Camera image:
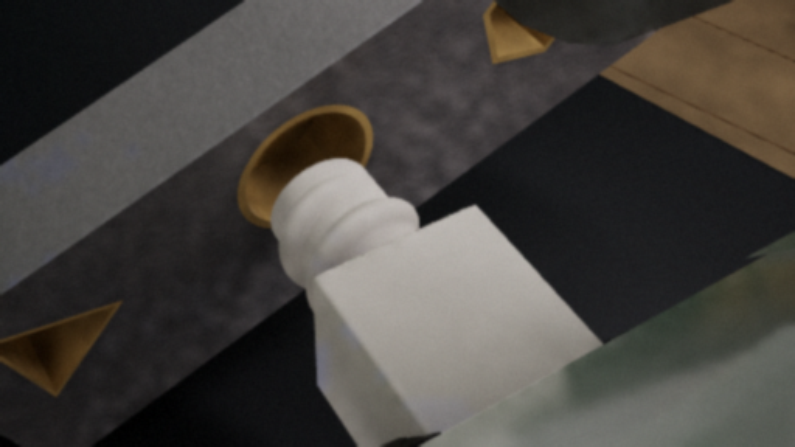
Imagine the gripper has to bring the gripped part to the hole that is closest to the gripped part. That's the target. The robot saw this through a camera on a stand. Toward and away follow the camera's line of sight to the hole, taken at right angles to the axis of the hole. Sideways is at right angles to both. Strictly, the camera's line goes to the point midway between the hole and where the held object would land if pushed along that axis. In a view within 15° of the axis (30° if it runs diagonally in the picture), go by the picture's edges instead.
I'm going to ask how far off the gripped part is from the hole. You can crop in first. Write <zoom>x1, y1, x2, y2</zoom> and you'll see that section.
<zoom>160, 17, 590, 447</zoom>
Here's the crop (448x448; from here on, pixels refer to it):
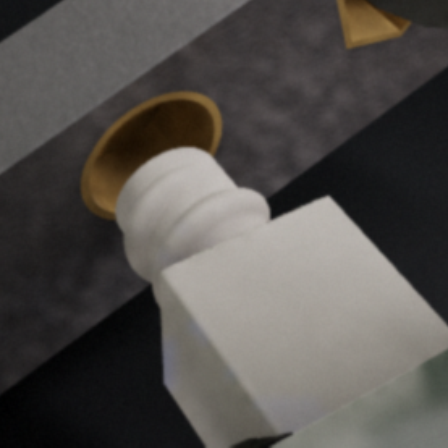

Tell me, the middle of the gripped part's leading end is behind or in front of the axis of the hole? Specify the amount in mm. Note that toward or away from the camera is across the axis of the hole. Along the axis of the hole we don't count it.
3.0 mm in front

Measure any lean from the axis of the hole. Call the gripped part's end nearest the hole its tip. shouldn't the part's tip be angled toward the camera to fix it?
yes

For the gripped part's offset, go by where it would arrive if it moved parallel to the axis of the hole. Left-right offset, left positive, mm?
2.1 mm

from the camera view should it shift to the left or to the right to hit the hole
to the right

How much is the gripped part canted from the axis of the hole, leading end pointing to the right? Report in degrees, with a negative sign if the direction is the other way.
+1.3

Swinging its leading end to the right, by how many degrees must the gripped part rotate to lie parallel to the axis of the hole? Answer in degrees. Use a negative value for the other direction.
-1.3

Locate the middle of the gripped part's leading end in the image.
(165, 191)

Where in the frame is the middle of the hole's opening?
(153, 158)

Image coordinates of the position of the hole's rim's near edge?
(124, 122)

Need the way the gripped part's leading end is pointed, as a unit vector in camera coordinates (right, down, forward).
[-0.53, -0.64, 0.55]

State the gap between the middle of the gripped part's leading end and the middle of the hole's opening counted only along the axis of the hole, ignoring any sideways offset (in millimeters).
9.4

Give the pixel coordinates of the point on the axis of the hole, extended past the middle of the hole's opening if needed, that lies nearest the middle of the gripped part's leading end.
(181, 191)

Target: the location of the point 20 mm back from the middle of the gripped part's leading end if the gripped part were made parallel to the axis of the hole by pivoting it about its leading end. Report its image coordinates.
(230, 270)

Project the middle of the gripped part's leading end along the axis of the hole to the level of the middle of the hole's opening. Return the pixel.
(138, 158)
